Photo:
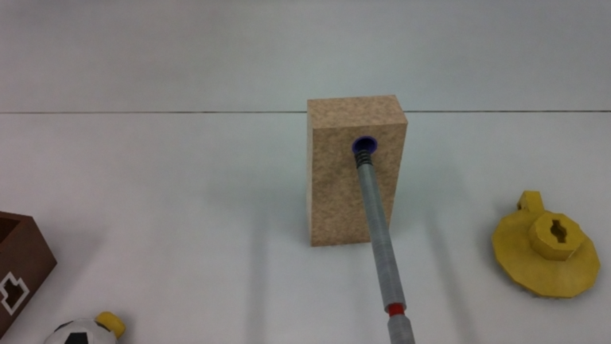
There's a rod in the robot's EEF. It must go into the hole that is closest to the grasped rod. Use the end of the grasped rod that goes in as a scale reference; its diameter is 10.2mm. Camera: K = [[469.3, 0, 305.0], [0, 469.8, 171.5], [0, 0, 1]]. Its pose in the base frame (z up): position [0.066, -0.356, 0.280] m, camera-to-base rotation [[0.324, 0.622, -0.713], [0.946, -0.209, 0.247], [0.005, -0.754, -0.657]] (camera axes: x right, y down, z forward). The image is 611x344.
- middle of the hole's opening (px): (364, 146)
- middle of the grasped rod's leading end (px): (361, 152)
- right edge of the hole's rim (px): (375, 143)
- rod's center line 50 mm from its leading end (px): (374, 209)
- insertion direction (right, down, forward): [-0.11, -0.65, 0.75]
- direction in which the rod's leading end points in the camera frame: [-0.05, -0.66, 0.75]
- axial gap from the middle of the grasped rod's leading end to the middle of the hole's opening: 5 mm
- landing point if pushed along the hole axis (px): (360, 147)
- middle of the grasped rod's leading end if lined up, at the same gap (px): (366, 151)
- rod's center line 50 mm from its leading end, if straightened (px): (379, 208)
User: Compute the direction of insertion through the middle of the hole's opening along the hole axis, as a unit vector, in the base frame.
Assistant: [-0.98, 0.22, 0.00]
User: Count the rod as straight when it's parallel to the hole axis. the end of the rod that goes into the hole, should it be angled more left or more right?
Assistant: left
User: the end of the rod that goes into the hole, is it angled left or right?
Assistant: right
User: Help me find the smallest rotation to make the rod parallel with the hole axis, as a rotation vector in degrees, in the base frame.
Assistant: [0, 0, 3]
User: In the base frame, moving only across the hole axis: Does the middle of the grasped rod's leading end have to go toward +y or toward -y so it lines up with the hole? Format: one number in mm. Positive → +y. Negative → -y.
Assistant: 3
